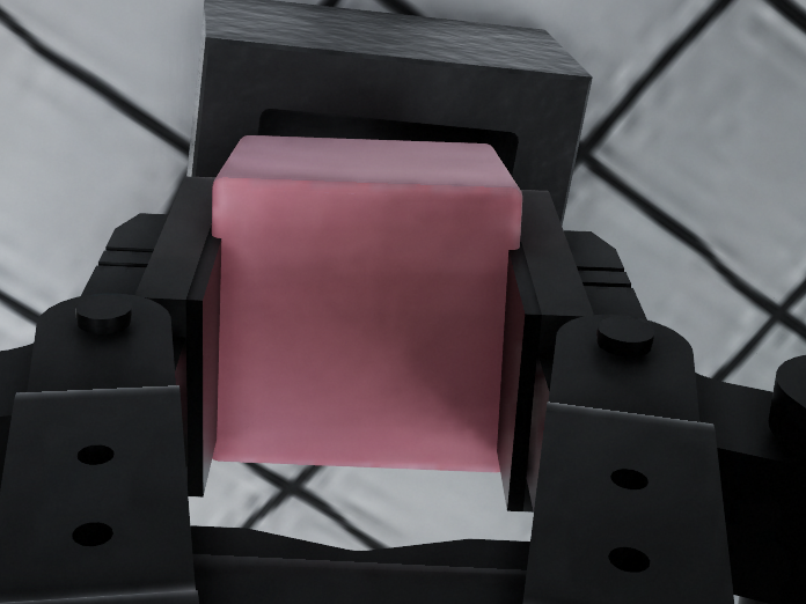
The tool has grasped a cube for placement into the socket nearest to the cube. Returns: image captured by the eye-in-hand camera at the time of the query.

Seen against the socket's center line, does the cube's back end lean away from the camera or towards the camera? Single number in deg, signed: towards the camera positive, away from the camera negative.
12.0
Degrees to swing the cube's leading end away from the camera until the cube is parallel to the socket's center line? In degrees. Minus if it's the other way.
-12.0
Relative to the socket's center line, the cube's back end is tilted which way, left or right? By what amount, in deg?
Left, 3.4°
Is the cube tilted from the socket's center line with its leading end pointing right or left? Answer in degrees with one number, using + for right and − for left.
3.4
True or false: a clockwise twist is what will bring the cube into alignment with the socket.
True
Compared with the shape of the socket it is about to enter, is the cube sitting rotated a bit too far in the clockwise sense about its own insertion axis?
No
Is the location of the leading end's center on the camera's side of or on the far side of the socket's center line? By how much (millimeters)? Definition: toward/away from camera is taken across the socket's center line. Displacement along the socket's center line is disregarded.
Camera's side, 3 mm
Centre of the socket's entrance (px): [374, 238]
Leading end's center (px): [362, 258]
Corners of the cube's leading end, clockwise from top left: [239, 133], [494, 142], [481, 380], [234, 370]
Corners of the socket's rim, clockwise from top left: [261, 107], [520, 132], [477, 358], [233, 339]
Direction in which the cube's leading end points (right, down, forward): [0.03, -0.17, 0.98]
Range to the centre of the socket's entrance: 18.6 cm
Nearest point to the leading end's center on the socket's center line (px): [384, 272]
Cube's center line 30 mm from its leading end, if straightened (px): [393, 368]
